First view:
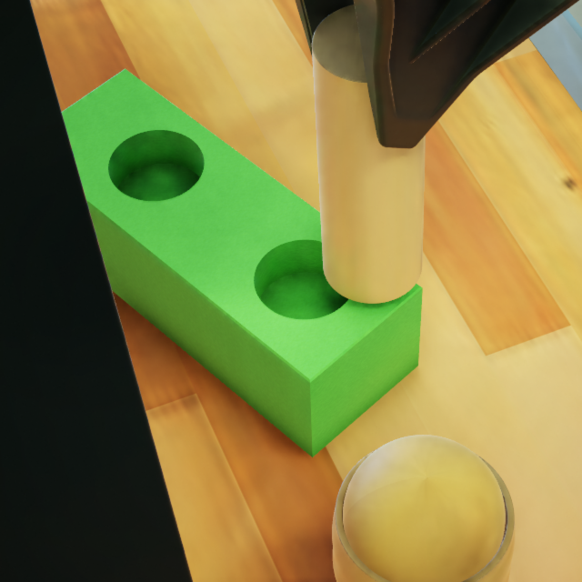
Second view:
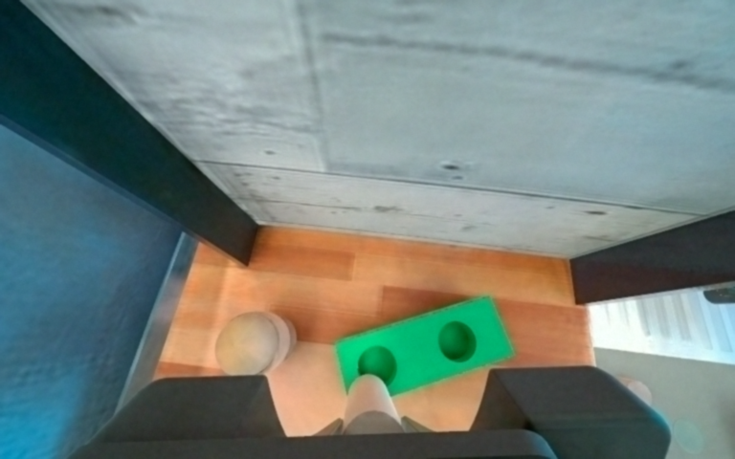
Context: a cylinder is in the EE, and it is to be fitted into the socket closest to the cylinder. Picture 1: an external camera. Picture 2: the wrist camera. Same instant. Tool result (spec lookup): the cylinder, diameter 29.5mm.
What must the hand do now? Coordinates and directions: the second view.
Shift the cylinder 7.1 mm right and 19.3 mm up in the image. Then push it straight in.
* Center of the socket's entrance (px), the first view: [304, 278]
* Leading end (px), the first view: [372, 264]
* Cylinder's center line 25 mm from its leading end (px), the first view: [371, 209]
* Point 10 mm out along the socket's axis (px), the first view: [304, 257]
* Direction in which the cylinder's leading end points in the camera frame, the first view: [0.05, 0.62, 0.79]
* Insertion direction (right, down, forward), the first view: [0.03, 0.61, 0.79]
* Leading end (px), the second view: [368, 396]
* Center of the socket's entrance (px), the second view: [377, 367]
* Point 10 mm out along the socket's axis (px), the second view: [377, 369]
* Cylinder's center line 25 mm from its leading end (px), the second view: [369, 406]
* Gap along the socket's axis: 2.5 mm
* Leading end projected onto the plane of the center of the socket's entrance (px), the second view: [368, 395]
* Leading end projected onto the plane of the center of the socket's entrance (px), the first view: [372, 269]
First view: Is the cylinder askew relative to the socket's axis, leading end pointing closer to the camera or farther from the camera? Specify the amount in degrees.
0 degrees
